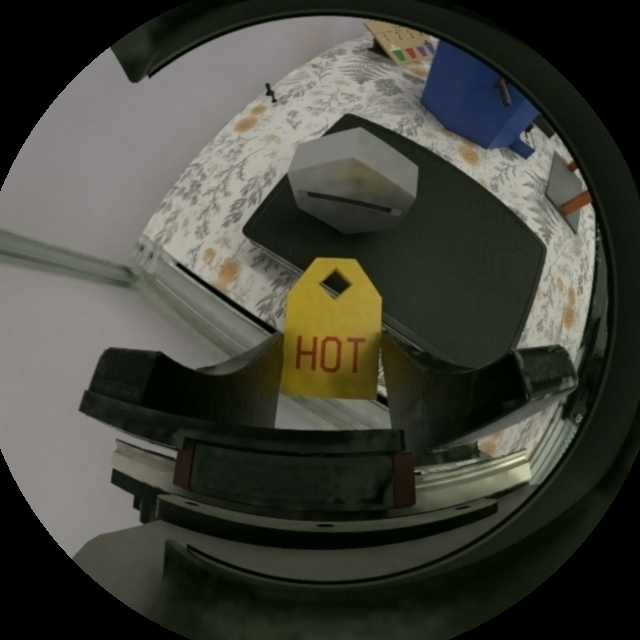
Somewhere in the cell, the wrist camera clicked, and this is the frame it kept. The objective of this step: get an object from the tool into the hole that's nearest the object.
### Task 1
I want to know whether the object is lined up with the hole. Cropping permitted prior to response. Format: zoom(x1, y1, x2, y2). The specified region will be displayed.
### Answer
zoom(180, 150, 490, 460)
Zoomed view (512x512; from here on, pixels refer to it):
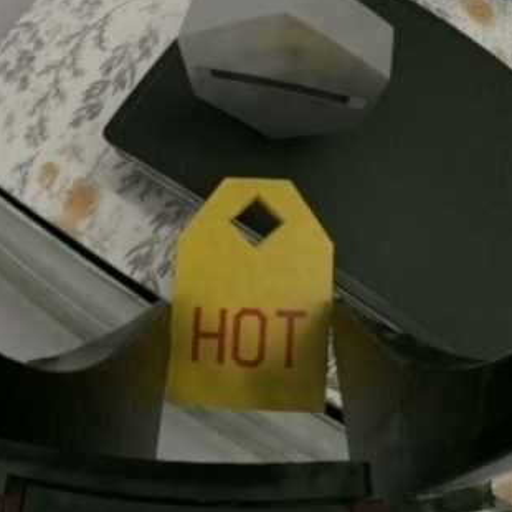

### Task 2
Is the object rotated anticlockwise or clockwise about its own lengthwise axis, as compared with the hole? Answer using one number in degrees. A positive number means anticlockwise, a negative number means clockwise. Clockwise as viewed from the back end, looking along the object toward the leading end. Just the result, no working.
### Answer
+2

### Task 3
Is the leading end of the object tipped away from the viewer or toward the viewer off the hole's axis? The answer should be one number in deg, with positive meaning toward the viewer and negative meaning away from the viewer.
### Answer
-5

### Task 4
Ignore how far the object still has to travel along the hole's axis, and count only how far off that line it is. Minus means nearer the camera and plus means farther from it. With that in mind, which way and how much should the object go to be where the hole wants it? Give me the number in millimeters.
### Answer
-19 mm

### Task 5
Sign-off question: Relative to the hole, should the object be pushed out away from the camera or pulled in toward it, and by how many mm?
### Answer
In toward the camera, 19 mm

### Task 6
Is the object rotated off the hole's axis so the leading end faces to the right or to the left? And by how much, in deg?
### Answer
10° left

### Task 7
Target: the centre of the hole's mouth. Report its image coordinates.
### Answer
(279, 84)

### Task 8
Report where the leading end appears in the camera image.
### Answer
(257, 181)

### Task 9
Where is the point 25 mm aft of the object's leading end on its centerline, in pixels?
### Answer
(254, 239)

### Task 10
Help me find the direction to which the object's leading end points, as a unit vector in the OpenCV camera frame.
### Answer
[0.06, -0.99, 0.12]

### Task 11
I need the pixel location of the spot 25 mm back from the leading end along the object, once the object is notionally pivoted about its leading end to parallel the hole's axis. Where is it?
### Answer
(244, 238)

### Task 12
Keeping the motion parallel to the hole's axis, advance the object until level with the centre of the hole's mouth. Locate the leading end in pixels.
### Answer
(275, 106)
